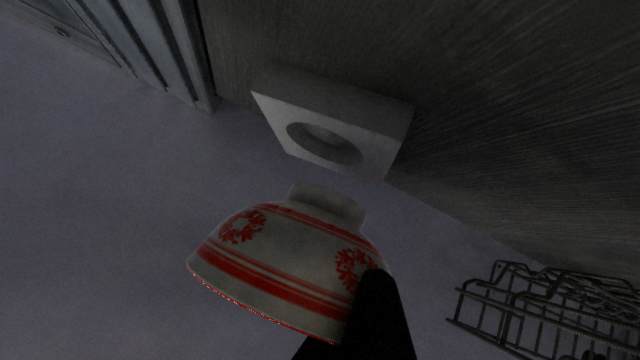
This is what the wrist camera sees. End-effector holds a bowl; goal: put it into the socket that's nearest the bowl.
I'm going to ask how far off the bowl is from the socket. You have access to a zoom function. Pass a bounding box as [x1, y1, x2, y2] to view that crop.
[210, 90, 480, 360]
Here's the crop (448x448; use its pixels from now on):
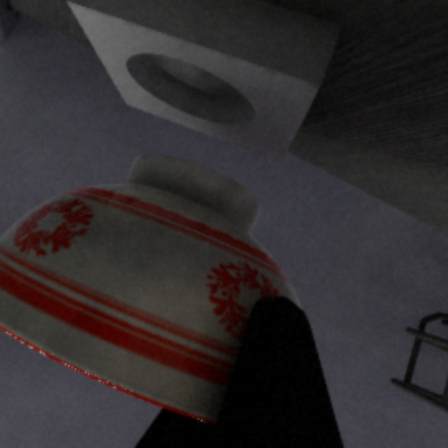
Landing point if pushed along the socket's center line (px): (228, 108)
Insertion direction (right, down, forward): [0.39, -0.90, 0.21]
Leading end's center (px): (197, 181)
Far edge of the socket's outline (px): (184, 112)
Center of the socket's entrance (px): (189, 92)
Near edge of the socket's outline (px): (196, 66)
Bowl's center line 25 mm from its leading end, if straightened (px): (171, 246)
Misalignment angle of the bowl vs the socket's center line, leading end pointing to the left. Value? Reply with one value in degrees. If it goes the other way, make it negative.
1
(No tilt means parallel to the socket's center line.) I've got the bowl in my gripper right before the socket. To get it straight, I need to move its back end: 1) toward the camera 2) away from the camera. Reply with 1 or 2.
2
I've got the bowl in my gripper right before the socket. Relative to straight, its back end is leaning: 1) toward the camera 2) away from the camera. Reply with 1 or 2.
1
